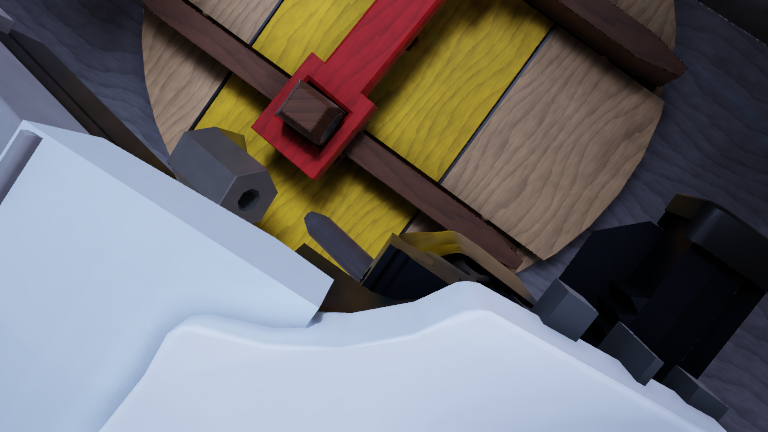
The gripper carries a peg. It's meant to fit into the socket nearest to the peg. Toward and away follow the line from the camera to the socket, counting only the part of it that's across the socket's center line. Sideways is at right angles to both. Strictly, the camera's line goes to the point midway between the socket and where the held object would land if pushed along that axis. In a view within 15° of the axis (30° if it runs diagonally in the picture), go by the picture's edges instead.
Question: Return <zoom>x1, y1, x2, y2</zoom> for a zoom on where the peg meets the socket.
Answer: <zoom>210, 90, 420, 300</zoom>
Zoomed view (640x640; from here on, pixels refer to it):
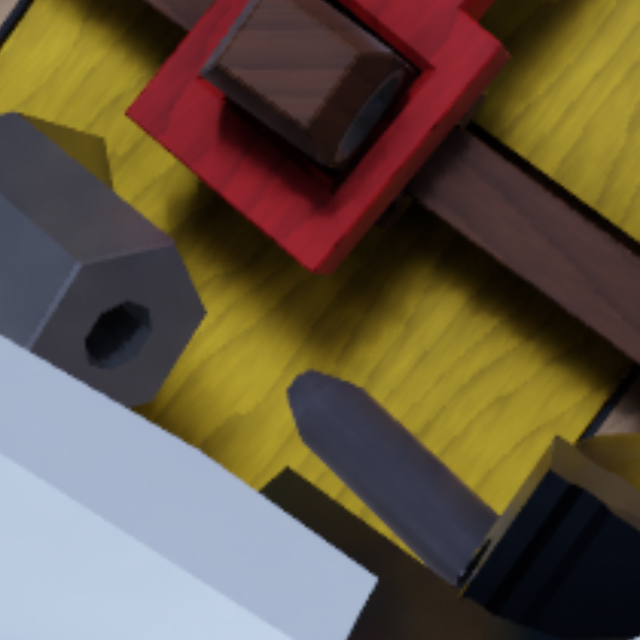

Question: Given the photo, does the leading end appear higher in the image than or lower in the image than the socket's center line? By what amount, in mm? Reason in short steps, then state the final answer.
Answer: Leading end at [303, 386], socket at [118, 336]
Gap along the axis ≈ 24.9 mm
Pushed straight in, it lands at [153, 261]
Its miss has a component of 79.0 px toward the top of the picture
Scale that way ≈ 9.88 px/mm
Offset = 79.0 / 9.88 = 8.0 mm
=> higher, 8.0 mm

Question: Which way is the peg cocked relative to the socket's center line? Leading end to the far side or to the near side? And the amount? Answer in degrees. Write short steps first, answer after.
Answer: Leading end at [303, 386]
20 mm back along its center line: [424, 502]
If it were straight, that would be at [440, 500]
The difference has a component of 9.7 px to the near side
At about 6.09 px/mm, that's 9.7 / 6.09 = 1.6 mm
Its rear end leans asin(1.6 / 20) = 5° that way, so its leading end points to the far side
=> far side, 5°

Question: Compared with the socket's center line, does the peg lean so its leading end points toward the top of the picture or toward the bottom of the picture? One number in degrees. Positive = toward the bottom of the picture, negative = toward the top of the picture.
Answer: -3
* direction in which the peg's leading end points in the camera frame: [-0.60, -0.52, 0.61]
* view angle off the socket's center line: 48°
